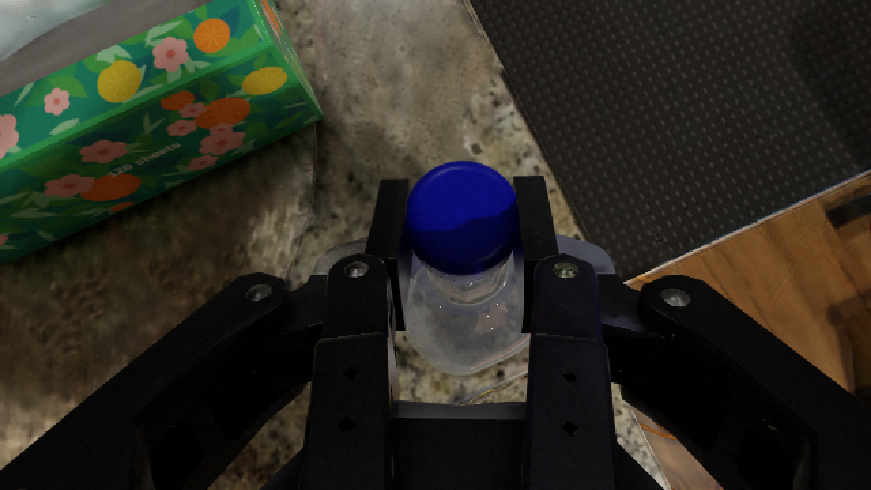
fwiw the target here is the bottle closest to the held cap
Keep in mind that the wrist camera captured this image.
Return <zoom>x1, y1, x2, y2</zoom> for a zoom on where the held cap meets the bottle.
<zoom>320, 100, 540, 320</zoom>
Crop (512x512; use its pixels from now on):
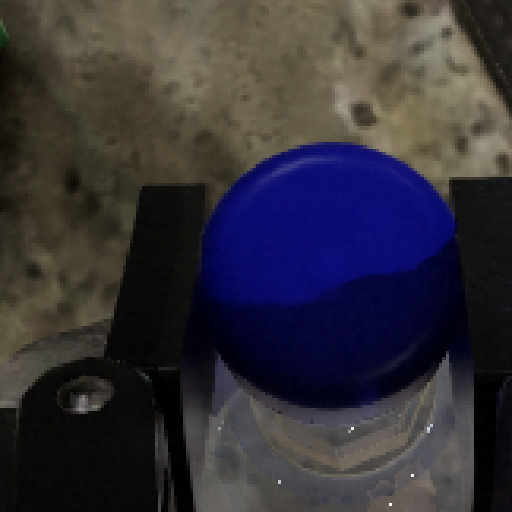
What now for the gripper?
Move the held cap 5.7 mm down in the image. Then slide it straight on.
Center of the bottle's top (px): (338, 362)
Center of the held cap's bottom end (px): (332, 306)
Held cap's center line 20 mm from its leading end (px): (330, 267)
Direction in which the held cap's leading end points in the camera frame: [0.06, 0.18, 0.98]
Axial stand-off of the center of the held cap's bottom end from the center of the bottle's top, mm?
Hard to tell when looking along the axis: roughly 0 to 18 mm. A look from the side would help.
